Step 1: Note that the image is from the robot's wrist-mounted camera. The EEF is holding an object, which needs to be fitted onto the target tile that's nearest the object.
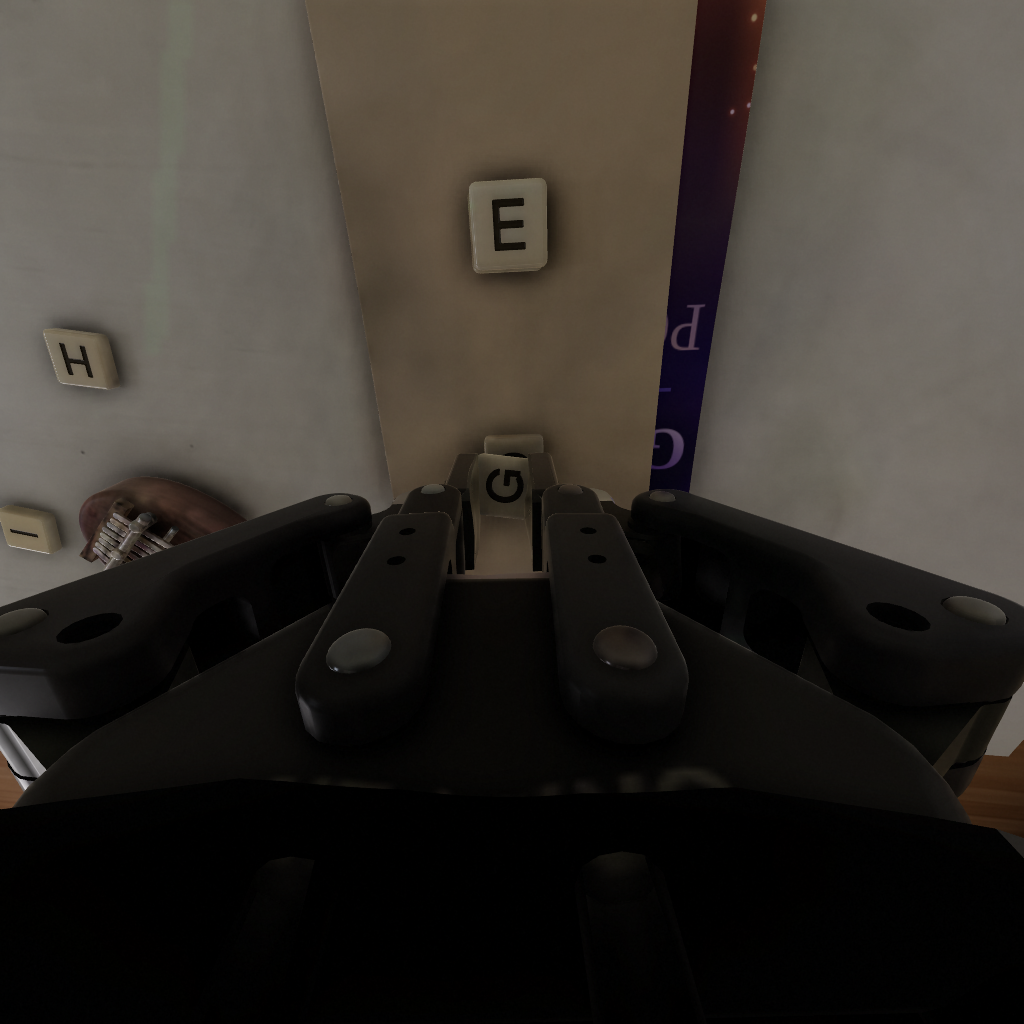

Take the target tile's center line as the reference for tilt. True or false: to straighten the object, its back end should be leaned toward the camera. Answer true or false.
false
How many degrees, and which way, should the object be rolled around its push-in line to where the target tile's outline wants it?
8° counterclockwise.
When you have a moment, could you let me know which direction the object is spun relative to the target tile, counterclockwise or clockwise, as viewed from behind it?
Clockwise
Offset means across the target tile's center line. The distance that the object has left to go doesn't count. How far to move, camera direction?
4.7 mm toward the camera.
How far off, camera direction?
4.7 mm too far from the camera.
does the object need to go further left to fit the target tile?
no
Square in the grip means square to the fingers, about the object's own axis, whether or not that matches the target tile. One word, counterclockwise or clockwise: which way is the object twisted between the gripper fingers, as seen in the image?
clockwise
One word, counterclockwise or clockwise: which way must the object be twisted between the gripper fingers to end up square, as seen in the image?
counterclockwise
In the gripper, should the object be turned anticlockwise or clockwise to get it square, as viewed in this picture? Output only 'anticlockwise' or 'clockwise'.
anticlockwise
